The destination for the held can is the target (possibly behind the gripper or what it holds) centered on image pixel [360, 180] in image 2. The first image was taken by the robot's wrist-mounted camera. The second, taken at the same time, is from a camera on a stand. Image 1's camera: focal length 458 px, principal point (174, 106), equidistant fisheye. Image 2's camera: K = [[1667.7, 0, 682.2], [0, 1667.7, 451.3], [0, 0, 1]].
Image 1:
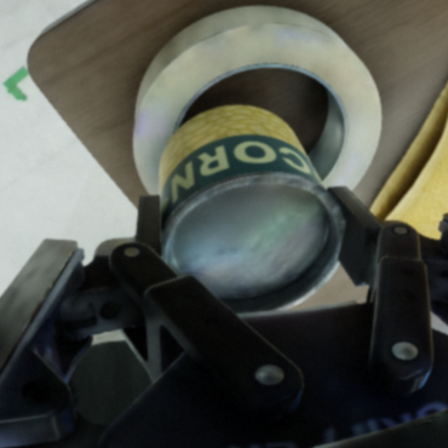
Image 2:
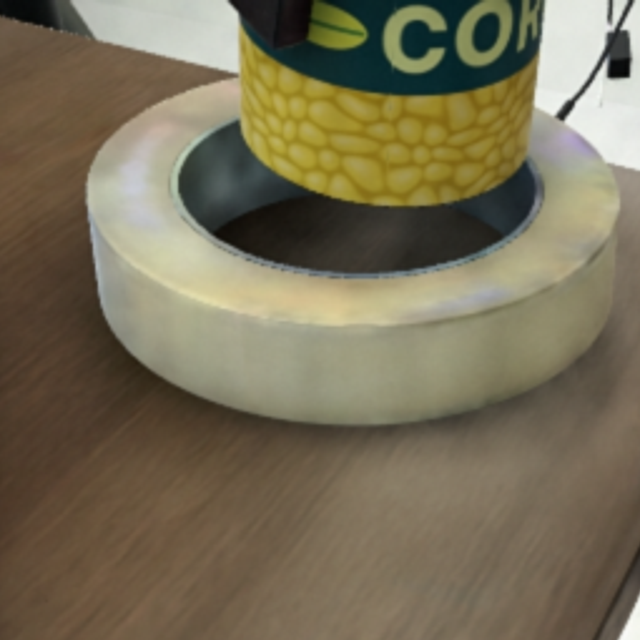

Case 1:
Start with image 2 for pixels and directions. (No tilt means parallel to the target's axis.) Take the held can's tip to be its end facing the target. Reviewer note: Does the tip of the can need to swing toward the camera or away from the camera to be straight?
The tip needs to swing 4° toward the camera.

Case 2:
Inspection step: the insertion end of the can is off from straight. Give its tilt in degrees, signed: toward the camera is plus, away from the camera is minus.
-4°

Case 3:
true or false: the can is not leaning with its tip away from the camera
false

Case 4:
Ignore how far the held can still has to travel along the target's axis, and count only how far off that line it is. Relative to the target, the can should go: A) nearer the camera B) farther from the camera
A

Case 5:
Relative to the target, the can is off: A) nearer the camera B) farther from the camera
B

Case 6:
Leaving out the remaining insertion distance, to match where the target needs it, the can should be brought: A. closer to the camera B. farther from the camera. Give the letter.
A

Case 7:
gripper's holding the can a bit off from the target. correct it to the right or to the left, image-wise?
to the left

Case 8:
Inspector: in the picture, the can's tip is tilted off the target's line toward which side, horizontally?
Left

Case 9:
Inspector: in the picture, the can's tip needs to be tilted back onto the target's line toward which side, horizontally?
Right

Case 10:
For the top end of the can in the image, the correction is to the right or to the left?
left
